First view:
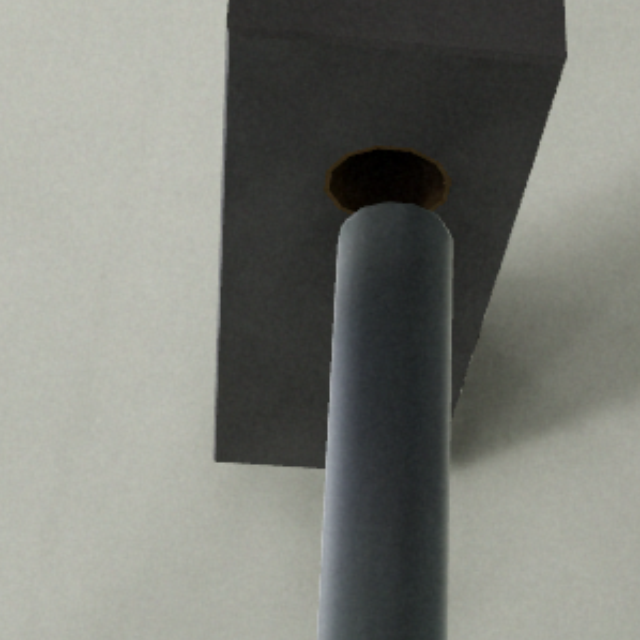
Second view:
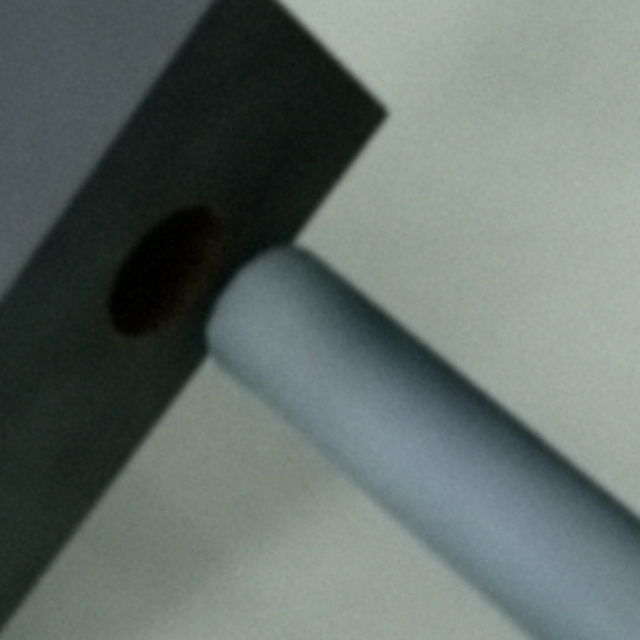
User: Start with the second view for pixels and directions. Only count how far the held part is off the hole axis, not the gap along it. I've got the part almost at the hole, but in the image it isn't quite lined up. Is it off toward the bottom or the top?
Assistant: top
